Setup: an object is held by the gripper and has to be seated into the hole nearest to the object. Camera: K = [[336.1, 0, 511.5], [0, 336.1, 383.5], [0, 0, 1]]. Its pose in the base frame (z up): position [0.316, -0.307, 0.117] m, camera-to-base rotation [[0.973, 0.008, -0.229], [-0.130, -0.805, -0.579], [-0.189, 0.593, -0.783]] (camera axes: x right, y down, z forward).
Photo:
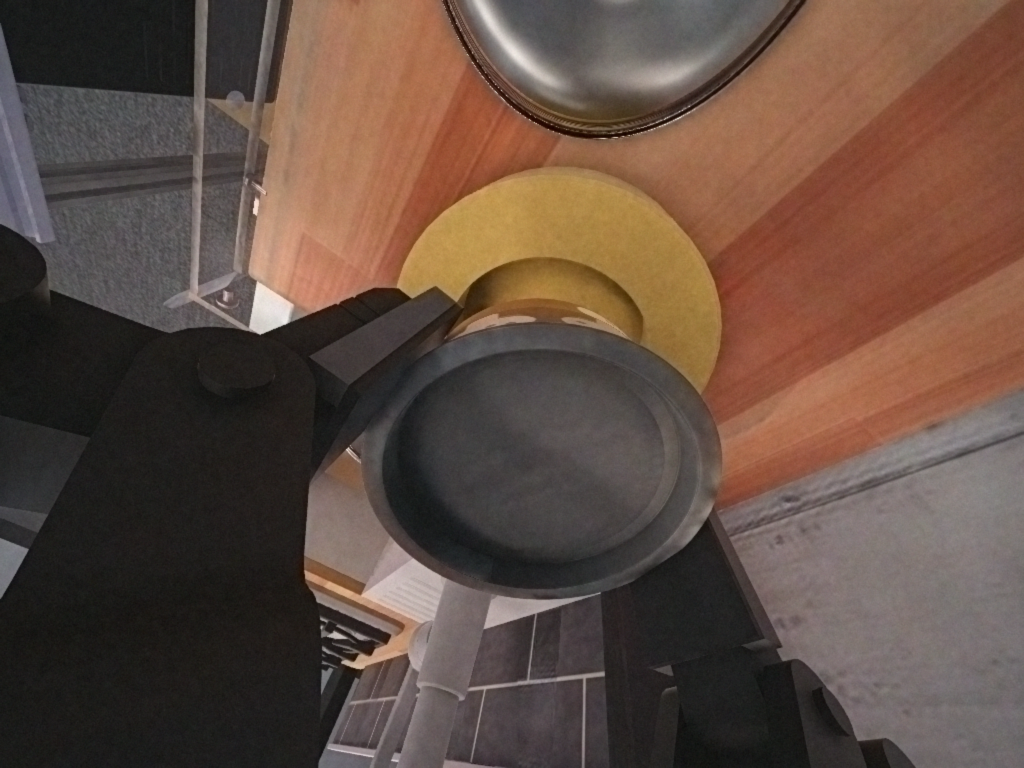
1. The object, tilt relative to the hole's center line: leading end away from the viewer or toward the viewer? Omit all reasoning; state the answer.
away

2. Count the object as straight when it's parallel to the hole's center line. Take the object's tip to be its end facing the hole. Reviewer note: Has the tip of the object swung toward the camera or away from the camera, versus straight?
The tip has swung 11.3° away from the camera.

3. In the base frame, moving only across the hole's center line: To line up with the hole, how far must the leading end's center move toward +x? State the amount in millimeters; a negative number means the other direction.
-1

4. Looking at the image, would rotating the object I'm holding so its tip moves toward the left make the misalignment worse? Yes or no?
Yes

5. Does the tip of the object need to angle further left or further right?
Further right

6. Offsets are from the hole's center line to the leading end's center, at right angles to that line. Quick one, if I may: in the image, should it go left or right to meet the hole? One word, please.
left

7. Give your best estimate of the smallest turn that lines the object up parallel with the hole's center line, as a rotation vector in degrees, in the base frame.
[9, -9, 0]
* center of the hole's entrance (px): (542, 359)
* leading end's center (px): (534, 411)
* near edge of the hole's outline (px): (564, 258)
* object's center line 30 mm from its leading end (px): (536, 492)
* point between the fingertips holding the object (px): (551, 412)
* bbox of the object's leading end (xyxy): [423, 297, 649, 494]
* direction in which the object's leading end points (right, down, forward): [0.05, -0.45, 0.89]
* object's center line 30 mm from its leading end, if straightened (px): (514, 508)
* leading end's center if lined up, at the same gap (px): (532, 408)
